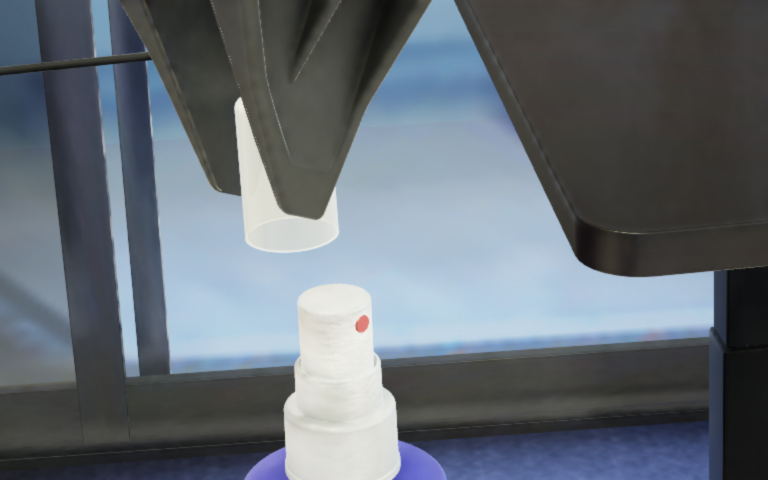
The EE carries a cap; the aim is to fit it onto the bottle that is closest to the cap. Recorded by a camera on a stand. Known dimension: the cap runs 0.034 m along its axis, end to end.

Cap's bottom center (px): [292, 234]
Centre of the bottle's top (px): [334, 297]

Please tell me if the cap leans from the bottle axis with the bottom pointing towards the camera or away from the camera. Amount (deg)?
0.2° towards
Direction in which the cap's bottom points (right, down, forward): [0.06, 0.92, 0.38]

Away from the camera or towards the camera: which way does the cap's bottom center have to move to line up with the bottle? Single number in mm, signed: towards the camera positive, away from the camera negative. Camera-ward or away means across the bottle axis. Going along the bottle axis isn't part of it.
7.2
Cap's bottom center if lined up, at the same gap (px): [330, 243]
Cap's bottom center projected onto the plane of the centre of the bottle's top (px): [295, 287]
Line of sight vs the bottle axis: 66.0°
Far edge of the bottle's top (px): [332, 282]
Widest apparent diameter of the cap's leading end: 94 px
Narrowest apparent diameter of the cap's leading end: 35 px
